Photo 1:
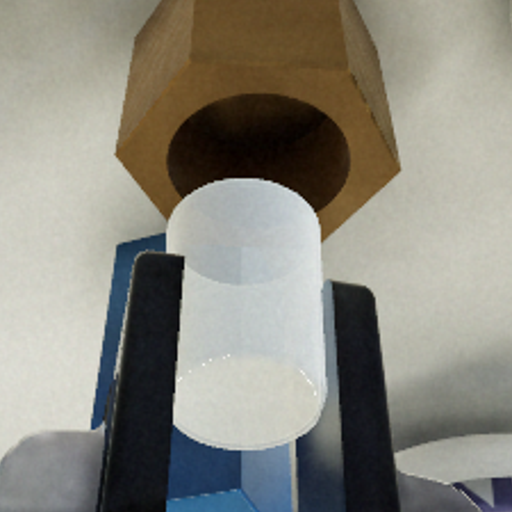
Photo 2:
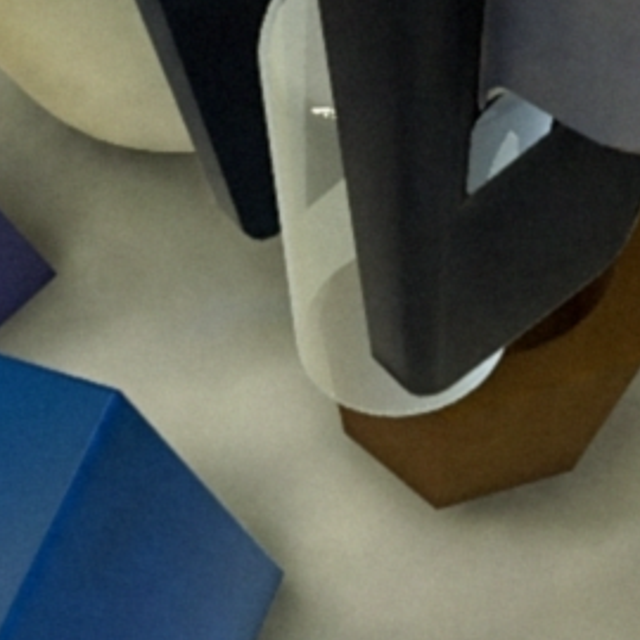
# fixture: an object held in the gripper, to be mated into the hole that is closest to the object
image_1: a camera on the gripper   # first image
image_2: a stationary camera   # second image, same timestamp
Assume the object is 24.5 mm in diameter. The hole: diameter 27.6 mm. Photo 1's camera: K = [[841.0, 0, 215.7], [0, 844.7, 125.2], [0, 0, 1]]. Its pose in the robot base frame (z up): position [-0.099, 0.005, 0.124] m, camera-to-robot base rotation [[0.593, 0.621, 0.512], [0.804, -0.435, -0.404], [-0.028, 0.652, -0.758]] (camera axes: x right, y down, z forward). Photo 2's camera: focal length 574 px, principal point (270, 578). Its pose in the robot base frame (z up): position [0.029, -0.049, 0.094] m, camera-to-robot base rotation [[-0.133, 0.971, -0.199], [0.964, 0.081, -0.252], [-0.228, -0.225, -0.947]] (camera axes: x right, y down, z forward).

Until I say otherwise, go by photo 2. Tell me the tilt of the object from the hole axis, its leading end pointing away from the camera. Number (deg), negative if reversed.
-3

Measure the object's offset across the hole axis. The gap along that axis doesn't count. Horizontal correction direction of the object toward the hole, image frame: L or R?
R

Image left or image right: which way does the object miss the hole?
Image left

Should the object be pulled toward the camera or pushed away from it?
pushed

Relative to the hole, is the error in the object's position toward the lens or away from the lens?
Toward the lens

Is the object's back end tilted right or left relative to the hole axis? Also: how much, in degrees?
3° right

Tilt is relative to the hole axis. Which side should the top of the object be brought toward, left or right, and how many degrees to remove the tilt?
Left, 3°
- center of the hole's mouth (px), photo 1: (258, 165)
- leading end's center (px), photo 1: (243, 235)
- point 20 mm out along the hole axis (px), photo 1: (259, 269)
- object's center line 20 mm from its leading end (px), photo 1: (244, 335)
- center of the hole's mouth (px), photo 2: (491, 254)
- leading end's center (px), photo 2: (399, 325)
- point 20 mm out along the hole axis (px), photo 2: (523, 80)
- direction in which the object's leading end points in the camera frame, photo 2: [0.18, 0.27, 0.95]
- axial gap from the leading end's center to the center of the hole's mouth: 1 mm
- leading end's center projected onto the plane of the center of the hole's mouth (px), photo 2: (399, 332)
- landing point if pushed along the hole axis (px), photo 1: (243, 229)

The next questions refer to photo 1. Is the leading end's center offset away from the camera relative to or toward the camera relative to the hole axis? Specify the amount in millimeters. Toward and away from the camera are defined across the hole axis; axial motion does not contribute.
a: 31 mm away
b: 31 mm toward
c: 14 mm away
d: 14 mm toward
c

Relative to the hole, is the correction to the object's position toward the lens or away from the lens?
Toward the lens
